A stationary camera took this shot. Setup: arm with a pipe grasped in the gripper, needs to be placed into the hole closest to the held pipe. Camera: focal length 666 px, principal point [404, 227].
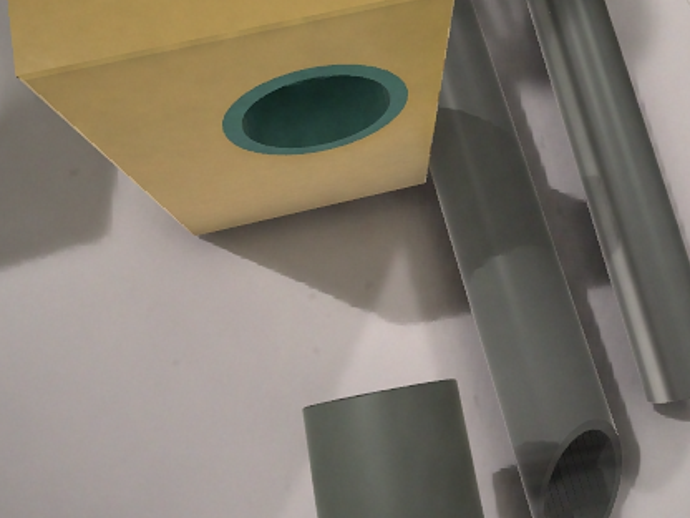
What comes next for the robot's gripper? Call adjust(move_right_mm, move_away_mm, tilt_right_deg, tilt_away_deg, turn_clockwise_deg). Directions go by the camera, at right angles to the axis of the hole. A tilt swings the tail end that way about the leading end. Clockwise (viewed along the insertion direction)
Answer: adjust(0.5, 7.6, 3, 0, 0)
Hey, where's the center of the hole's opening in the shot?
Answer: [317, 115]
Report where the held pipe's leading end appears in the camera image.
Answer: [379, 393]
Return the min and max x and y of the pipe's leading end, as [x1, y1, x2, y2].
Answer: [301, 378, 455, 408]
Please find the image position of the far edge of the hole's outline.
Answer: [324, 144]
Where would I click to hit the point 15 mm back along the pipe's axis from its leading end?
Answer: [395, 482]
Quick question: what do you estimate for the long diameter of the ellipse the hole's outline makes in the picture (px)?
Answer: 152 px
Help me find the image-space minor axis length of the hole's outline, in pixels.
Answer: 67 px
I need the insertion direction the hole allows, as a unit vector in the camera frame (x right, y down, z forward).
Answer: [-0.24, -0.94, 0.25]
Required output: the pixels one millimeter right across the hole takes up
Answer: 4.8
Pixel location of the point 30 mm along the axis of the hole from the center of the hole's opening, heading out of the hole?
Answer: [349, 249]
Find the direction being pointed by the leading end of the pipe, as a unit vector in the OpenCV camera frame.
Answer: [-0.18, -0.95, 0.26]
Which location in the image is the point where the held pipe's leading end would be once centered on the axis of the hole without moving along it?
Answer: [382, 393]
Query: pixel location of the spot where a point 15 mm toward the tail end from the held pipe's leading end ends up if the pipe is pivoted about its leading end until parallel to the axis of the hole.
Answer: [400, 481]
